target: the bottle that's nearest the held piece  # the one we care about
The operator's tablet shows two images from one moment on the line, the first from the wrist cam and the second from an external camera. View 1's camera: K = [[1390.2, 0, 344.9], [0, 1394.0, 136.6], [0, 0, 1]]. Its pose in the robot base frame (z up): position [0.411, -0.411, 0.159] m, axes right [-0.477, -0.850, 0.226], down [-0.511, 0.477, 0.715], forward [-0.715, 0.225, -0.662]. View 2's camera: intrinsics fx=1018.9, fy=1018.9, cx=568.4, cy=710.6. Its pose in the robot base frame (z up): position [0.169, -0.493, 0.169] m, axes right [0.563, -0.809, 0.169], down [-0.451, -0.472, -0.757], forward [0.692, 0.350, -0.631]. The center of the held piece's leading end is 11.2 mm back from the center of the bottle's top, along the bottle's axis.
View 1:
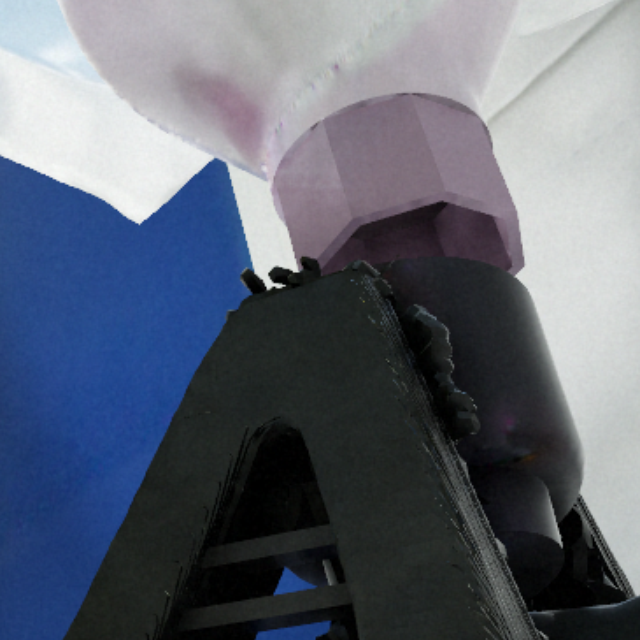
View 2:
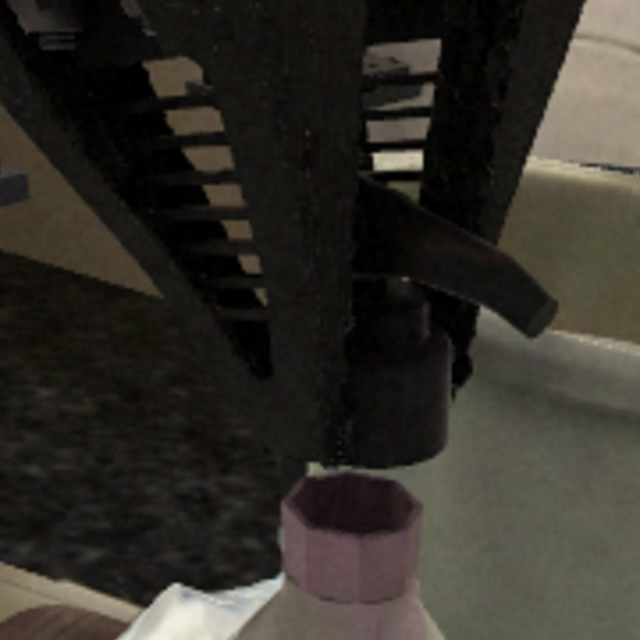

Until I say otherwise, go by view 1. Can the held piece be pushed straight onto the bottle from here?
Not yet. Tilt the held piece's back end 2° toward the camera, pivoting on its leading end. Move the held piece 5 mm right and 5 mm away from the camera. Then guide it straight on.

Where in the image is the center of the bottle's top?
[415, 271]

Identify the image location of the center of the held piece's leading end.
[385, 351]

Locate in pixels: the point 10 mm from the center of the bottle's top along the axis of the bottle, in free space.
[441, 348]

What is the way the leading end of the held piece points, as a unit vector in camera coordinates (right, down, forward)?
[-0.22, -0.74, 0.63]

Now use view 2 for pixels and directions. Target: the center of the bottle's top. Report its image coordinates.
[354, 503]

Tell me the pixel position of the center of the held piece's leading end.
[364, 430]

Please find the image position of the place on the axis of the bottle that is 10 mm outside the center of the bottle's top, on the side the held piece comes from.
[356, 453]

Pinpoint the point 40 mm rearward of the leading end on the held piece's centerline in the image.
[365, 194]

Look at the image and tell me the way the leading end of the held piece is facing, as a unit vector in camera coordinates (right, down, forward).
[-0.13, 0.75, 0.65]

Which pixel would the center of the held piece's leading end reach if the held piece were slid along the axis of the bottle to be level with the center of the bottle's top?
[361, 485]

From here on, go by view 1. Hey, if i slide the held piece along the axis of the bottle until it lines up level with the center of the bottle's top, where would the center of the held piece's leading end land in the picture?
[358, 262]
